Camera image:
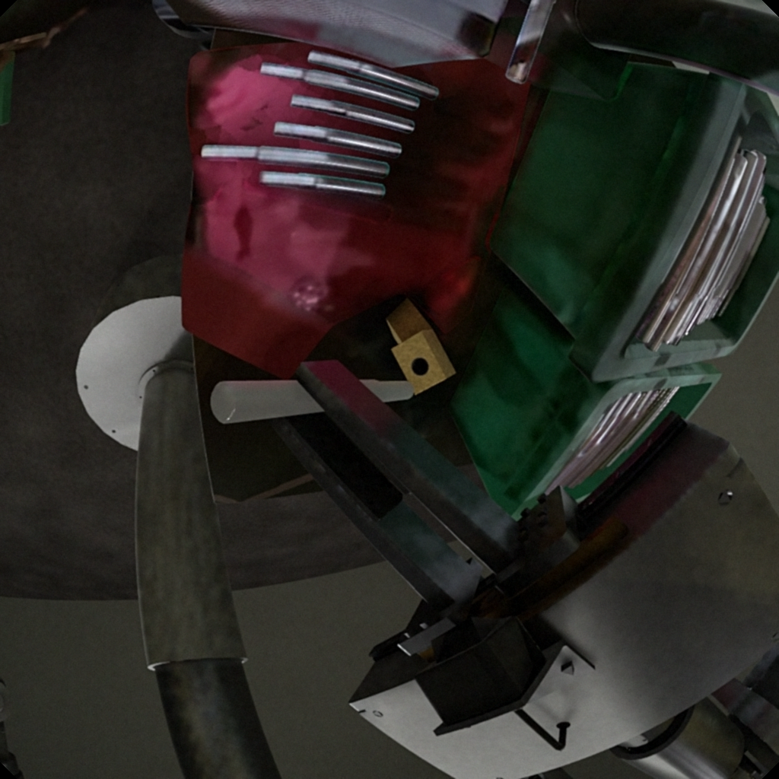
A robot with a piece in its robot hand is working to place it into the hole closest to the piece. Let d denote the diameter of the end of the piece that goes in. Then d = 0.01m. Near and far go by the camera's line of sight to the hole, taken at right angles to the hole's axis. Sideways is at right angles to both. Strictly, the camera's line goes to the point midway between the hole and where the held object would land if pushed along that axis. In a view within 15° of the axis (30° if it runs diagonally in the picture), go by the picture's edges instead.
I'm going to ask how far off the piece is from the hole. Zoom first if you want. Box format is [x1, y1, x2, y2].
[350, 330, 450, 430]
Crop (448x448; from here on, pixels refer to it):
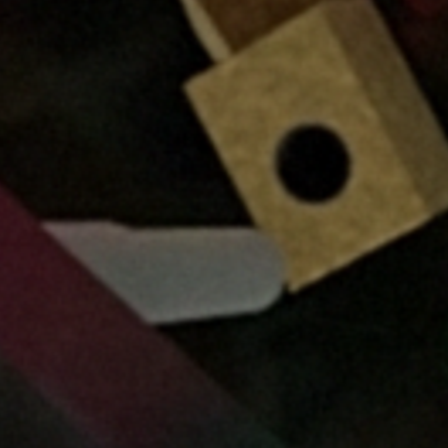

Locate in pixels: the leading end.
(251, 269)

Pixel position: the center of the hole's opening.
(312, 164)

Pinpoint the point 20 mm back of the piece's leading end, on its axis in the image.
(180, 274)

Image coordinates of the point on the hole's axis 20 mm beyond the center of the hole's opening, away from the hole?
(257, 185)

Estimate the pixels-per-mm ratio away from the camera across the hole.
6.8

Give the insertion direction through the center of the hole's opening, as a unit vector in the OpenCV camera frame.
[0.42, -0.19, 0.89]

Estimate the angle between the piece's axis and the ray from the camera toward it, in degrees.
24

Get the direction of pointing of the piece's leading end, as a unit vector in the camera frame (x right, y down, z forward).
[0.44, -0.03, 0.90]

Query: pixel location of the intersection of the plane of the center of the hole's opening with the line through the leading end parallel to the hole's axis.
(323, 234)

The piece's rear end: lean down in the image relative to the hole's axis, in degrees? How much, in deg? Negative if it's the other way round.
-9

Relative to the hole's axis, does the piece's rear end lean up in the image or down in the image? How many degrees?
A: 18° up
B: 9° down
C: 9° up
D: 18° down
C

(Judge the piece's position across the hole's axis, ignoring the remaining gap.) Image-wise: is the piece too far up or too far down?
Too far down

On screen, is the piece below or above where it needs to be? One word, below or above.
below
